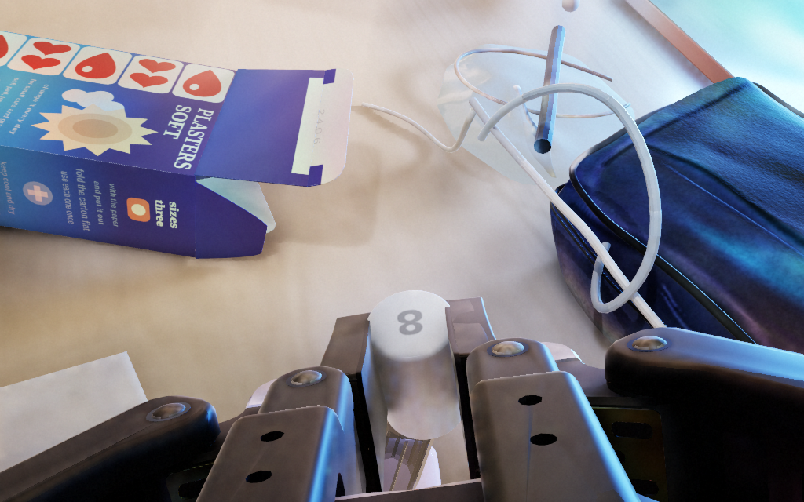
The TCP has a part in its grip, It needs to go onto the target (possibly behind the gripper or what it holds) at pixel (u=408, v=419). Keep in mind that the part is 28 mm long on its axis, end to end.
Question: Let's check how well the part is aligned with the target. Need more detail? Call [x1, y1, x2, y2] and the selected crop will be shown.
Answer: [310, 282, 530, 502]
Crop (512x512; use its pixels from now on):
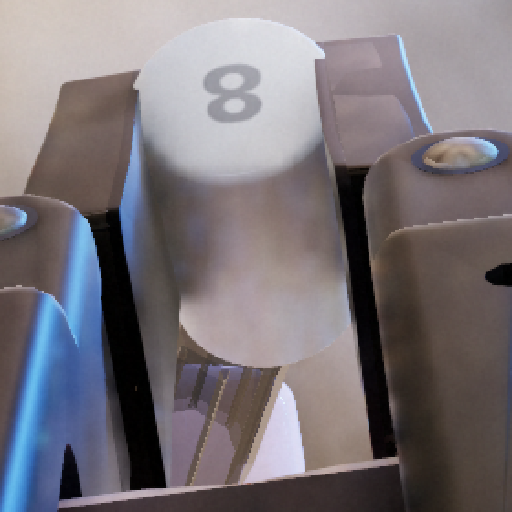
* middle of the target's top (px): (229,319)
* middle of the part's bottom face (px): (268,282)
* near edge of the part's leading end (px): (245,367)
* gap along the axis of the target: 6.1 mm
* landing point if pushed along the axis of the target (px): (255,320)
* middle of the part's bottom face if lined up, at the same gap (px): (240,281)
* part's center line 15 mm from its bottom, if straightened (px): (301,180)
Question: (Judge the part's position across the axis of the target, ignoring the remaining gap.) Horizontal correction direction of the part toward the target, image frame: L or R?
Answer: L
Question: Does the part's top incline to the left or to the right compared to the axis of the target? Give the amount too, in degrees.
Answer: 16 degrees left
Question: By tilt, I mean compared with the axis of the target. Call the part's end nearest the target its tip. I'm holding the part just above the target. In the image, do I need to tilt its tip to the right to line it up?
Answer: No
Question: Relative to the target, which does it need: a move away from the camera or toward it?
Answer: toward
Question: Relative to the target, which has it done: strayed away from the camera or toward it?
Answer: away
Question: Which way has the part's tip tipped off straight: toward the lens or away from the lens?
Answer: Away from the lens, by 7°.
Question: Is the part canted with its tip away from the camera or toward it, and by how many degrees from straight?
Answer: Tip away from the camera, 7°
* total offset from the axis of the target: 2.6 mm
